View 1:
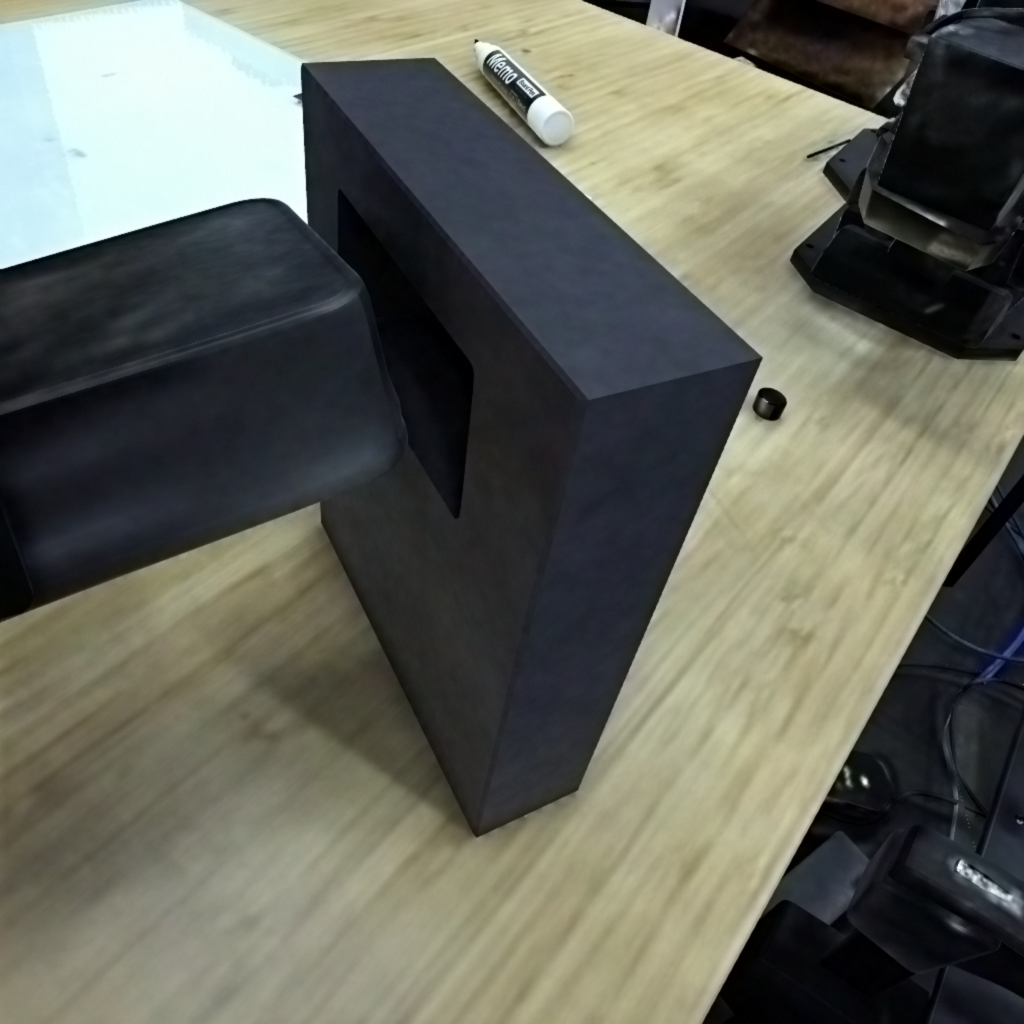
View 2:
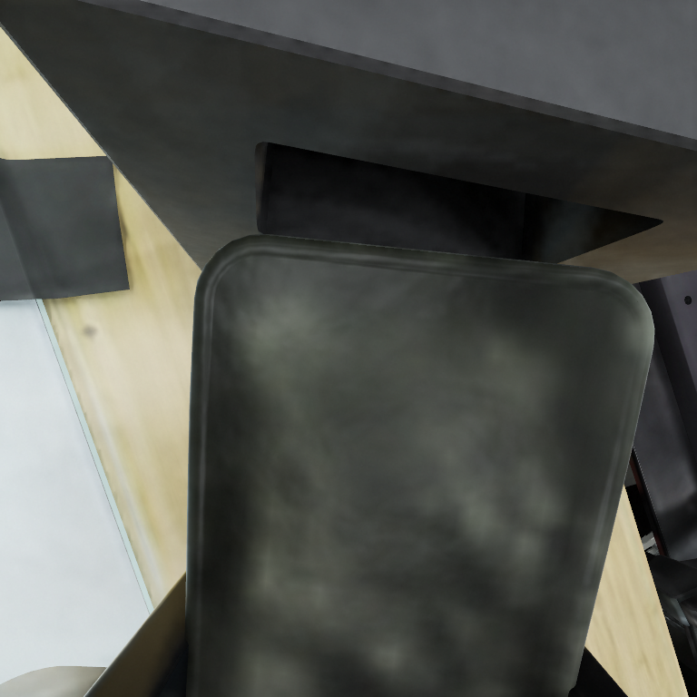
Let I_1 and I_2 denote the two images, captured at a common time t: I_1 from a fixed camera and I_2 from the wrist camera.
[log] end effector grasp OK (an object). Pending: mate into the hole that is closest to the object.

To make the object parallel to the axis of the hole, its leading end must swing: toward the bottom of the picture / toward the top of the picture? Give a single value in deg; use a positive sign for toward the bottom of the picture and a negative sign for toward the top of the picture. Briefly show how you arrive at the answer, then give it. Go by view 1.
Leading end at (349, 316)
50 mm back along its center line: (28, 422)
If it were straight, that would be at (5, 374)
The difference has a component of 51.6 px toward the bottom of the picture
At about 7.27 px/mm, that's 51.6 / 7.27 = 7.1 mm
Its rear end leans asin(7.1 / 50) = 8° that way, so its leading end points toward the top of the picture
Answer: 8
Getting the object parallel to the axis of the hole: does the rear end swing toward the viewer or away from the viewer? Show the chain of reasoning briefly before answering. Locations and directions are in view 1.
If it were straight, the object would be seen about 73° from end-on
It's seen about 78° from end-on
Its rear end leans 78 - 73 = 5° away from the viewer, so its leading end points toward the viewer
Answer: Toward
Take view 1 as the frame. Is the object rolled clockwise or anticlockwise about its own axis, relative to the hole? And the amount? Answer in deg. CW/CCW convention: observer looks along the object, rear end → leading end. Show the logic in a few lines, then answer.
Across its leading end, its midline runs from (327, 233) to (367, 388)
Matched to the hole, that would run from (333, 240) to (361, 380)
So it's rolled about 12° anticlockwise
Answer: 12° anticlockwise
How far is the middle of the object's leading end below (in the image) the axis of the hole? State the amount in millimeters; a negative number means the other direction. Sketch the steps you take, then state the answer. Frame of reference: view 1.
Leading end at (349, 316), hole at (395, 348)
Gap along the axis ≈ 6.4 mm
Pushed straight in, it lands at (385, 309)
Its miss has a component of 39.4 px toward the top of the picture
Scale that way ≈ 6.16 px/mm
Offset = 39.4 / 6.16 = 6.4 mm
Answer: -6.4
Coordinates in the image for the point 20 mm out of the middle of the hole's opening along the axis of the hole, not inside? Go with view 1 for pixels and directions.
(276, 370)
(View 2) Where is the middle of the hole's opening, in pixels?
(432, 229)
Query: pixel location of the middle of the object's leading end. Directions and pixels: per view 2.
(413, 256)
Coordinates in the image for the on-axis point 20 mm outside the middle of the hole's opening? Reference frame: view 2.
(422, 354)
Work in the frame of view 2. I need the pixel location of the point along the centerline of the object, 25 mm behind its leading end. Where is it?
(393, 424)
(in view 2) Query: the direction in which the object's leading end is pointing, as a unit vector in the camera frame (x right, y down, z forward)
[0.10, -0.99, -0.11]
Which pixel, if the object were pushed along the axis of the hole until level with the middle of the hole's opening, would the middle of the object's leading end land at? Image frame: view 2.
(417, 213)
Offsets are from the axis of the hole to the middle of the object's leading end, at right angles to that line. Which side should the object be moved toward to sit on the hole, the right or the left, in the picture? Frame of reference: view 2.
right
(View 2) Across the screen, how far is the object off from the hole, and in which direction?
2.5 mm to the left
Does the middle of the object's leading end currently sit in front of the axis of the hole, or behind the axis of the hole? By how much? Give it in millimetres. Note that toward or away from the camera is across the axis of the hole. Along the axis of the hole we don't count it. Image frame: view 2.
5.9 mm in front
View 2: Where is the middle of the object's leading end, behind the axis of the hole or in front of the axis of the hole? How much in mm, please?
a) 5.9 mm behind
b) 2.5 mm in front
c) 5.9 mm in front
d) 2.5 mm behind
c
